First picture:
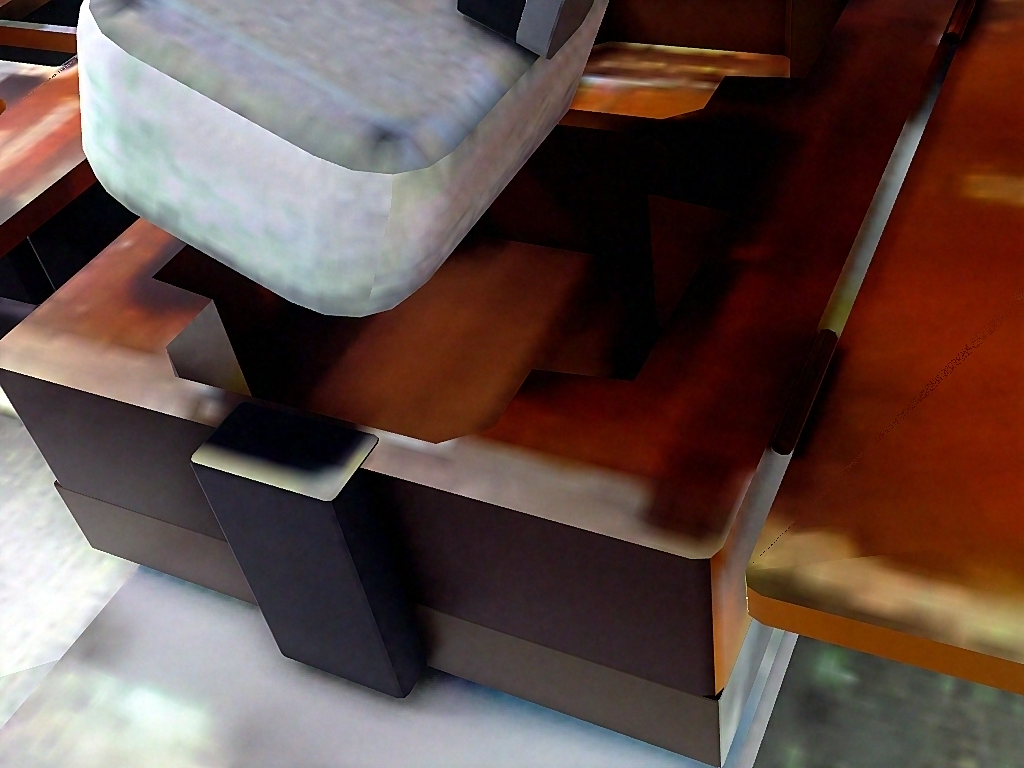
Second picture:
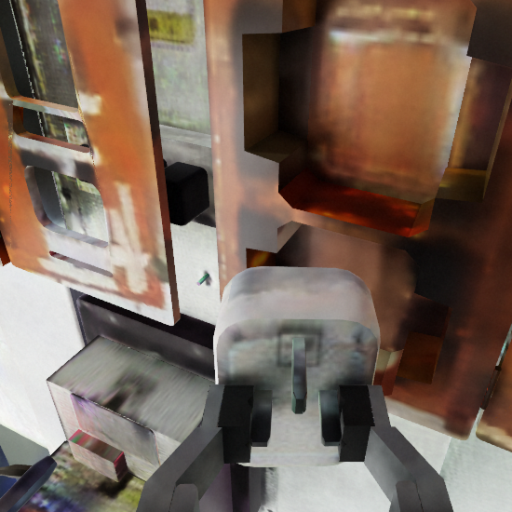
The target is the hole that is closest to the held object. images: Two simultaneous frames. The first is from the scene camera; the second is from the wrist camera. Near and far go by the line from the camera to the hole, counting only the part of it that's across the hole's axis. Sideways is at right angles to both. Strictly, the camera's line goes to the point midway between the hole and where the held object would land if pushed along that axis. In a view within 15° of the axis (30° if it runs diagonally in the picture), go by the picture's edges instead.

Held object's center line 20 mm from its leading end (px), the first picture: (367, 30)
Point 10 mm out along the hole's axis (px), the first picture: (422, 195)

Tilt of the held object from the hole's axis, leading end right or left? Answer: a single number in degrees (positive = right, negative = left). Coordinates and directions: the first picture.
-20
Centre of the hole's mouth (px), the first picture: (433, 244)
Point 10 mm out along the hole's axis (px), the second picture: (329, 329)
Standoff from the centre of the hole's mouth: 21.4 mm

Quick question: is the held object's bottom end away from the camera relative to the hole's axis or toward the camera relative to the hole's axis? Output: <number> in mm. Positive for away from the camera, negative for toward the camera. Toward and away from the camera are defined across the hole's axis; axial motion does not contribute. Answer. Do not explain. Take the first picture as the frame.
6.1

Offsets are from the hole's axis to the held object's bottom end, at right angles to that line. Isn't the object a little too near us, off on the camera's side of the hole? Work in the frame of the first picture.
No
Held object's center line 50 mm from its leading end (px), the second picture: (295, 459)
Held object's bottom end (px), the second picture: (294, 340)
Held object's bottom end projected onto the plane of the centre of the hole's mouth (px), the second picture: (314, 308)
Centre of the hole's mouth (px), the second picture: (337, 314)
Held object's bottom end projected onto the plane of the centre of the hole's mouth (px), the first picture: (377, 237)

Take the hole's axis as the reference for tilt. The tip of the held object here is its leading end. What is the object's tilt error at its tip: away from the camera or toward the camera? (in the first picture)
The tip is off by 15° away from the camera.
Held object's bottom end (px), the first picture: (349, 131)

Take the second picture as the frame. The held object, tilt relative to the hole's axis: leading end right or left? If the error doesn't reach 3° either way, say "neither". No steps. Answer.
Left

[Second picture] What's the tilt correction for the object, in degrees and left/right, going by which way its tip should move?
23° right
